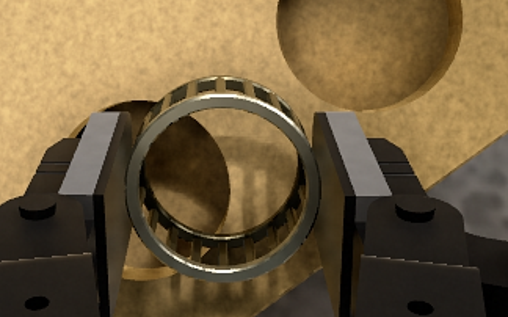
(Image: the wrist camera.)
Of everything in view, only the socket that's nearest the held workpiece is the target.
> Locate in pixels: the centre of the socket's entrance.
[140, 190]
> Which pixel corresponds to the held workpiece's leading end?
[221, 161]
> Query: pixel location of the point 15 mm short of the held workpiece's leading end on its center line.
[221, 185]
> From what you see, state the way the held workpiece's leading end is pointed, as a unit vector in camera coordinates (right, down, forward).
[0.06, -0.19, 0.98]
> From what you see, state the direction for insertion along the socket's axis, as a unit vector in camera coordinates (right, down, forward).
[0.08, 0.00, 1.00]
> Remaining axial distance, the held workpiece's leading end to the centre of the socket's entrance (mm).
Unclear when looking along the axis: probably 1 to 19 mm. A look from the side would settle it.
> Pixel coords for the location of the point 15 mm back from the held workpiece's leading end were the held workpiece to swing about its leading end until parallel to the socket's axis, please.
[220, 169]
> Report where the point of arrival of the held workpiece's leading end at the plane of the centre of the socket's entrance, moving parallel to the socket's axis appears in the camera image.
[221, 160]
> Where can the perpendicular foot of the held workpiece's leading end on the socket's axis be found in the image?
[138, 192]
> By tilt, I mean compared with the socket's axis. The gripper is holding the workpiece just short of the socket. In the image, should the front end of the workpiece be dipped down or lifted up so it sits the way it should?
down
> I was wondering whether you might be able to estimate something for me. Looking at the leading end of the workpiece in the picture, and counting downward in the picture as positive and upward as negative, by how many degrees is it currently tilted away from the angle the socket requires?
-11°
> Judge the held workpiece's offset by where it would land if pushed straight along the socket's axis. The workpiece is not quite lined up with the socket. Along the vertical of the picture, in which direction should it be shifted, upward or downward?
Downward
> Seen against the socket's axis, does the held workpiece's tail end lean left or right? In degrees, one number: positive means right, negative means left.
+1
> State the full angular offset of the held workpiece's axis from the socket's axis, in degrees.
11°
